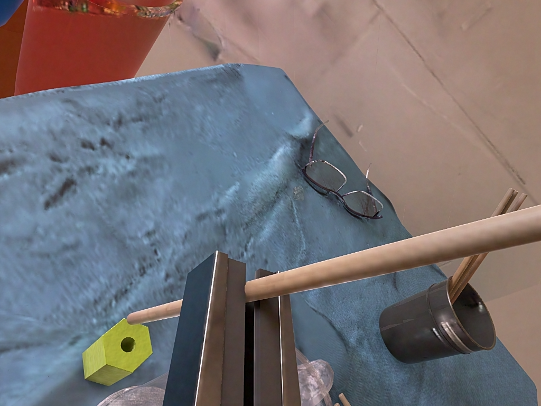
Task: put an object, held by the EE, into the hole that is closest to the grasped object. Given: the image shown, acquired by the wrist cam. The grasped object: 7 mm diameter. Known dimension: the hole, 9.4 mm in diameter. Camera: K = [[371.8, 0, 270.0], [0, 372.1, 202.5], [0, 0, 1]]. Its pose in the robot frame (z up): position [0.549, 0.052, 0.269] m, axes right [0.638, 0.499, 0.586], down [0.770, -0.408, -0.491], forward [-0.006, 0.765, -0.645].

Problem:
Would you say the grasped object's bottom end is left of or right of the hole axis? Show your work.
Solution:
Leading end at (132, 319), hole at (128, 344)
Gap along the axis ≈ 25.1 mm
Pushed straight in, it lands at (118, 330)
Its miss has a component of 12.5 px left
Scale that way ≈ 1.6 px/mm
Offset = 12.5 / 1.6 = 7.8 mm
Final answer: left

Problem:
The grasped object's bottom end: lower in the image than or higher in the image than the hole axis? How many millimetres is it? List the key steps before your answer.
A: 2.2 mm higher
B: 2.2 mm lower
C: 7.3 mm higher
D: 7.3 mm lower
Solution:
Leading end at (132, 319), hole at (128, 344)
Gap along the axis ≈ 25.1 mm
Pushed straight in, it lands at (118, 330)
Its miss has a component of 12.0 px up in the image
Scale that way ≈ 1.65 px/mm
Offset = 12.0 / 1.65 = 7.3 mm
Final answer: C

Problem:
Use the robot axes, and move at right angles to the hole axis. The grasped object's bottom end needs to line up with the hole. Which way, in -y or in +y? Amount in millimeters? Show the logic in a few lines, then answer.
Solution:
Move right ≈ 7.8 mm, along [0.79, 0.62, 0.00]
Move down in the image ≈ 7.3 mm, along [0.62, -0.79, 0.00]
y: 7.8 × 0.62 + 7.3 × -0.79 = -0.9 mm
Final answer: -y, 0.9 mm

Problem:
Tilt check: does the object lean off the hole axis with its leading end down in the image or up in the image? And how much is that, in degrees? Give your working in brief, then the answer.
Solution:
Leading end at (132, 319)
50 mm back along its center line: (164, 311)
If it were straight, that would be at (166, 290)
The difference has a component of 20.4 px down in the image
At about 1.96 px/mm, that's 20.4 / 1.96 = 10.4 mm
Its back end leans asin(10.4 / 50) = 12° that way, so its leading end points up in the image
Final answer: up, 12 deg

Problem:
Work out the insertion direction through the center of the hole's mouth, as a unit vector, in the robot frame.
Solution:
[0.00, 0.00, -1.00]

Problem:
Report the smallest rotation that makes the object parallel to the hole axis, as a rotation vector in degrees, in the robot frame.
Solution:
[-9, -8, 0]

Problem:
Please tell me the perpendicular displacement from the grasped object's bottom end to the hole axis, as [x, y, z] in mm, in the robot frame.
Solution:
[10.6, -0.9, 0.0]

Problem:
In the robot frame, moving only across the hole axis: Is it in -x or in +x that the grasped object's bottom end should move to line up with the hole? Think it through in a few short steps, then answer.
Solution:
Move right ≈ 7.8 mm, along [0.79, 0.62, 0.00]
Move down in the image ≈ 7.3 mm, along [0.62, -0.79, 0.00]
x: 7.8 × 0.79 + 7.3 × 0.62 = 10.7 mm
Final answer: +x
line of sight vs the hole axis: 22 deg
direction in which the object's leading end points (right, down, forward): [-0.59, 0.31, 0.75]
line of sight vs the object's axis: 17 deg
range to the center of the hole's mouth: 26.7 cm
